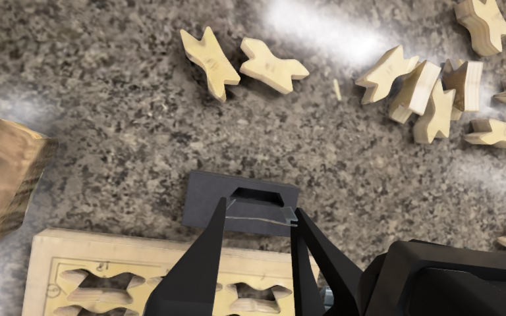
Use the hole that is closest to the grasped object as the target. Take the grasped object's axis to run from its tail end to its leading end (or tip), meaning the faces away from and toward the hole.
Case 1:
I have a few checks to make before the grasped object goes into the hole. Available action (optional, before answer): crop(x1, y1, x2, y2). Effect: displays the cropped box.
crop(180, 150, 310, 280)
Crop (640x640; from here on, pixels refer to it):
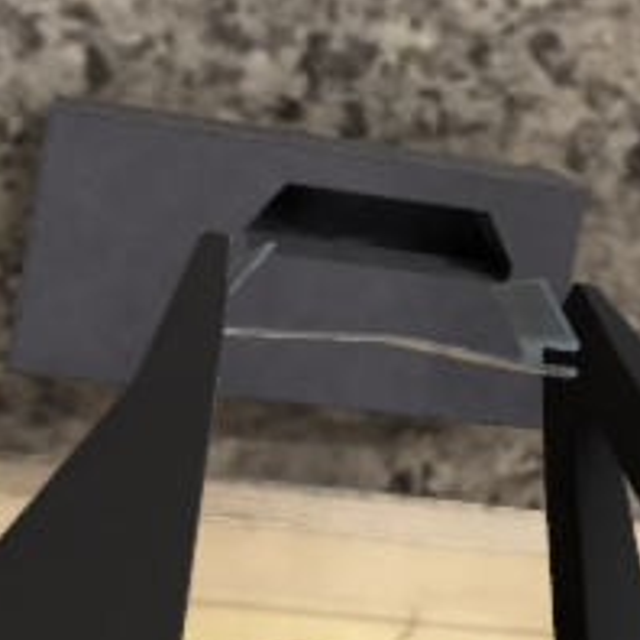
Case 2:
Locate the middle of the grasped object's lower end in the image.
[370, 308]
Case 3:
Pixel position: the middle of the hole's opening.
[383, 232]
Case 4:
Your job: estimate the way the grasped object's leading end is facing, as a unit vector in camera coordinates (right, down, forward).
[-0.18, 0.22, 0.96]
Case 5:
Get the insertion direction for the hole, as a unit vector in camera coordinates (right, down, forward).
[-0.18, -0.09, 0.98]
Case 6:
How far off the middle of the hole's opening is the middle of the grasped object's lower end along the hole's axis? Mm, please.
33 mm
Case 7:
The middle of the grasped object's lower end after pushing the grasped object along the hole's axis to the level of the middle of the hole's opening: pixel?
[332, 246]
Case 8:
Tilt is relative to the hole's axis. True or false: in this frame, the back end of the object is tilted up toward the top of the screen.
True
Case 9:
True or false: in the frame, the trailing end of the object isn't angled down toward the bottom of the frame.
True
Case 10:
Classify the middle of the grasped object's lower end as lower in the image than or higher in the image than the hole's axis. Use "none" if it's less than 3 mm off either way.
none
